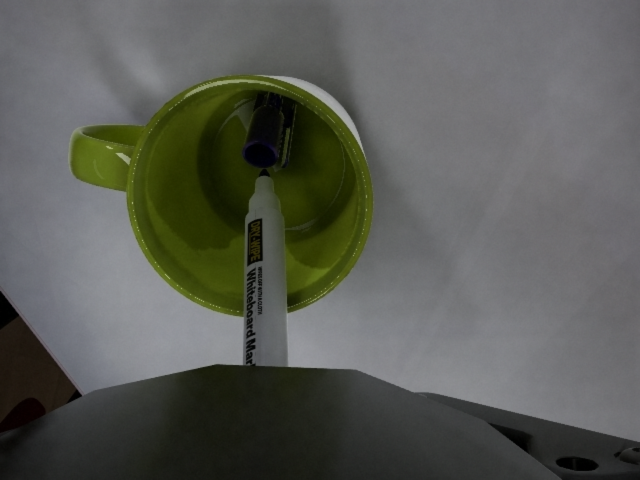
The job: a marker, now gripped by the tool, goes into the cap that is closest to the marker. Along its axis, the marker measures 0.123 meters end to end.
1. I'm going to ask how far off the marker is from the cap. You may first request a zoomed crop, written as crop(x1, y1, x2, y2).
crop(220, 130, 320, 230)
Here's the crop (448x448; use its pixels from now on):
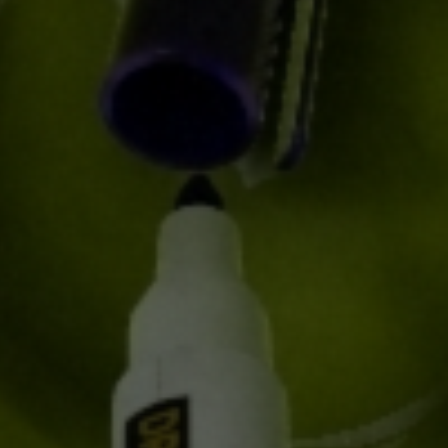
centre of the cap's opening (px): [179, 114]
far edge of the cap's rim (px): [168, 162]
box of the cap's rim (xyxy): [110, 62, 248, 164]
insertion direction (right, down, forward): [0.10, -0.78, 0.62]

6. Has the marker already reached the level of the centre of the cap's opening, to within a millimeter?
no
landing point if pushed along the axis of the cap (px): [211, 117]

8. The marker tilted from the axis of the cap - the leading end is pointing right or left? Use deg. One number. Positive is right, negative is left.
-8.8

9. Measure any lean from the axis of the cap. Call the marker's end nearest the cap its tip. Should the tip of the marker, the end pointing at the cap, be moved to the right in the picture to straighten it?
Yes

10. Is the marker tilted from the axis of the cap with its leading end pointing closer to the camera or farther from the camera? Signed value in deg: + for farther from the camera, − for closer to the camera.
3.9

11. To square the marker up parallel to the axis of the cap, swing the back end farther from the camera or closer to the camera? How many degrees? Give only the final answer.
farther, 3.9°
